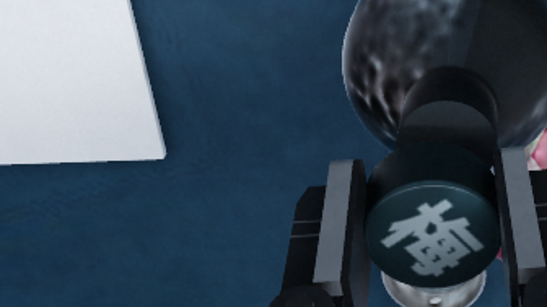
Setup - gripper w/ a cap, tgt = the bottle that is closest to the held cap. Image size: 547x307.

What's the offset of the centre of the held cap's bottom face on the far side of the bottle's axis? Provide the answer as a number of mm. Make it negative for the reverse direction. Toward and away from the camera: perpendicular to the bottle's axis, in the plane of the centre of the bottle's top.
5.7
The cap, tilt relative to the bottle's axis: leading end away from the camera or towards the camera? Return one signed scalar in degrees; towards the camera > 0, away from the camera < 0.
6
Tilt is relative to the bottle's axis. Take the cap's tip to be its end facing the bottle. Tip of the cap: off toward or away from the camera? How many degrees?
Toward, 6°
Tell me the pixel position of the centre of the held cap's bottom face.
(431, 195)
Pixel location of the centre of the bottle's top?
(446, 146)
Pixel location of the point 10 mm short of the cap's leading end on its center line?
(432, 223)
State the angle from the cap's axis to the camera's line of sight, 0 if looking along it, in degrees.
38
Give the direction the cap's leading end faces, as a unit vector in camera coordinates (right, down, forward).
[0.01, -0.50, 0.86]
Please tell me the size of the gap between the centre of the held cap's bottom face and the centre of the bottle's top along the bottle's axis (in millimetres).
13.0
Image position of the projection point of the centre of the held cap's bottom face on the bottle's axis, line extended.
(443, 174)
